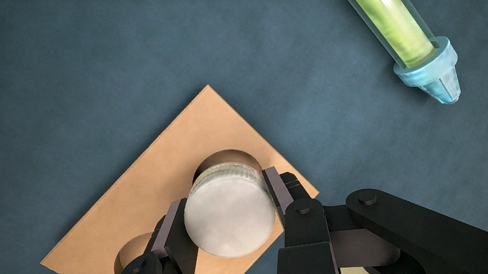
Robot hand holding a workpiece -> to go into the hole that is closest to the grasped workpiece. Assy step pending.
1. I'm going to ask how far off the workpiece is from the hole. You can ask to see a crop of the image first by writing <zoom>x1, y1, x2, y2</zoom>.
<zoom>160, 114, 320, 274</zoom>
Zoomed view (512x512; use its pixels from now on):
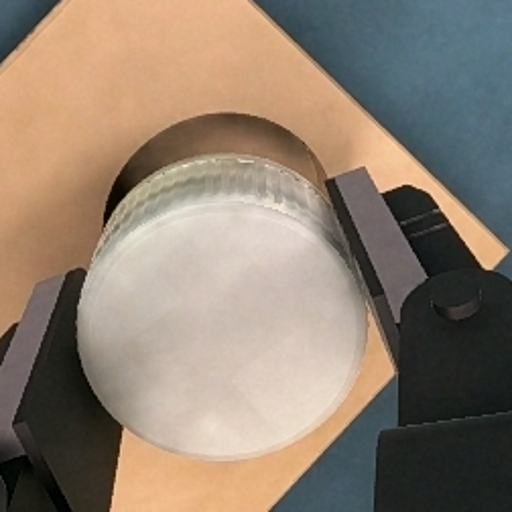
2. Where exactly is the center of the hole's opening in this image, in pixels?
(222, 226)
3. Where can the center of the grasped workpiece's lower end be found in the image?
(225, 274)
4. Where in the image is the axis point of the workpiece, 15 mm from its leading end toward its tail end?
(224, 323)
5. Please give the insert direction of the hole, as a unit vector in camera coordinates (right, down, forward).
[-0.21, -0.18, 0.96]
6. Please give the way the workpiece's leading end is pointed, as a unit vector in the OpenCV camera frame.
[-0.05, -0.20, 0.98]
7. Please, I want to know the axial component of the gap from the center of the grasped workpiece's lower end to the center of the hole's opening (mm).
20 mm
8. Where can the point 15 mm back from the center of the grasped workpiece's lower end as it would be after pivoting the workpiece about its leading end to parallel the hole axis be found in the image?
(241, 321)
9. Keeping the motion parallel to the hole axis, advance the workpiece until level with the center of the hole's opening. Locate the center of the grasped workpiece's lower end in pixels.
(208, 228)
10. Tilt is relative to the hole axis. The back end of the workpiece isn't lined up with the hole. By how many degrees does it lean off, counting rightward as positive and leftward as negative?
-9.2°
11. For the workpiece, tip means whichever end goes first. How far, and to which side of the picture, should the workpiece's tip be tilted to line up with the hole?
9.2° to the left
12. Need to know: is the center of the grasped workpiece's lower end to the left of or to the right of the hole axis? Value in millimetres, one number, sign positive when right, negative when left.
-2
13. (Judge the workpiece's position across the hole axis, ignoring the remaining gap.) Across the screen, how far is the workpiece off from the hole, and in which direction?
2 mm to the left
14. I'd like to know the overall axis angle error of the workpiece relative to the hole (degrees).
9.4°
